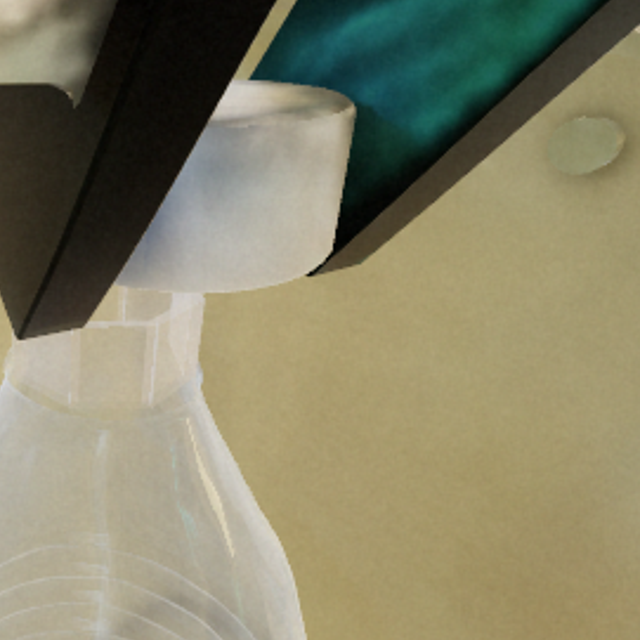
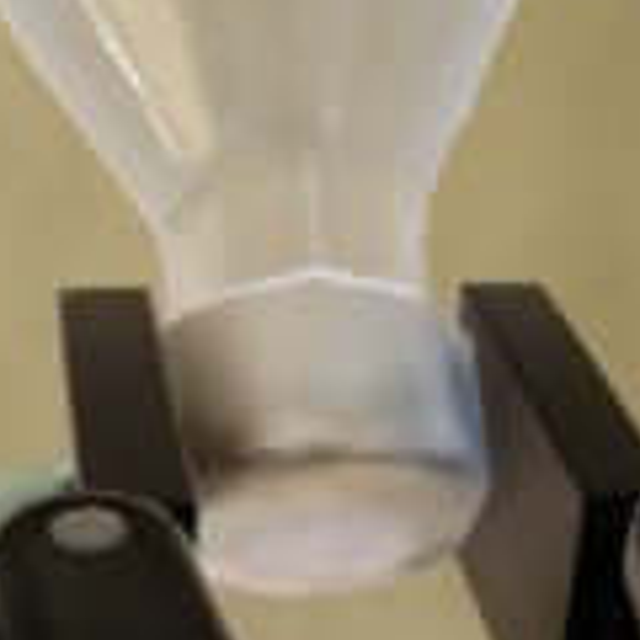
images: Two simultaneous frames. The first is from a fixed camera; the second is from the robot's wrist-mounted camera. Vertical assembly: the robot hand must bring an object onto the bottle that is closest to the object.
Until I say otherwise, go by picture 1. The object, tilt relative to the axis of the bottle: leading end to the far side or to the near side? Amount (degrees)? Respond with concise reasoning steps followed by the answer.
If it were straight, the object would be seen about 70° from end-on
It's seen about 70° from end-on
Its tail end leans 70 - 70 = 0°
Answer: 0°
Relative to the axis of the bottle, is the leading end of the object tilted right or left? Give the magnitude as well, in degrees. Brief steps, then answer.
Leading end at [172, 240]
10 mm back along its center line: [180, 140]
If it were straight, that would be at [182, 140]
The difference has a component of 1.5 px left
At about 11.07 px/mm, that's 1.5 / 11.07 = 0.1 mm
Its tail end leans asin(0.1 / 10) = 1° that way, so its leading end points right
Answer: right, 1°
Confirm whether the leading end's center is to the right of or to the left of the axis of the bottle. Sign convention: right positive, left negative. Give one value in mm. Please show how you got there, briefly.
Leading end at [172, 240], bottle at [103, 284]
Gap along the axis ≈ 8.4 mm
Pushed straight on, it lands at [165, 315]
Its miss has a component of 64.4 px right
Scale that way ≈ 9.1 px/mm
Offset = 64.4 / 9.1 = 7.1 mm
Answer: 7.1
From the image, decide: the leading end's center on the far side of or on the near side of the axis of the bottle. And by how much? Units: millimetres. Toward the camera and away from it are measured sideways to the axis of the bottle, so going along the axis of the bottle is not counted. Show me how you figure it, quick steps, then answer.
Picture 1: leading end at [172, 240], bottle at [103, 284]
Picture 2: leading end at [300, 368], bottle at [301, 341]
Let g be the gap along the axis, d the offset away from picture 1's camera, and s the offset to the right in picture 1
s ≈ 7.1 mm
In picture 1 it looks 4.6 mm out along the axis: 0.91 g + 0.4 d - 0.02 s = 4.6
In picture 2 it looks -0.3 mm across the axis (right is positive): -0.68 d - 0.73 s = -0.3
Solving: g = 8.4 mm, d = -7.2 mm
Answer: near side, 7.2 mm
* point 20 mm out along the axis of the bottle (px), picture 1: [110, 110]
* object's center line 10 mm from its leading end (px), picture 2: [311, 480]
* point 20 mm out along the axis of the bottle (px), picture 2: [319, 552]
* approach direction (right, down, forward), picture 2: [0.00, -0.77, 0.63]
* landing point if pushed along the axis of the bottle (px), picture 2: [292, 279]
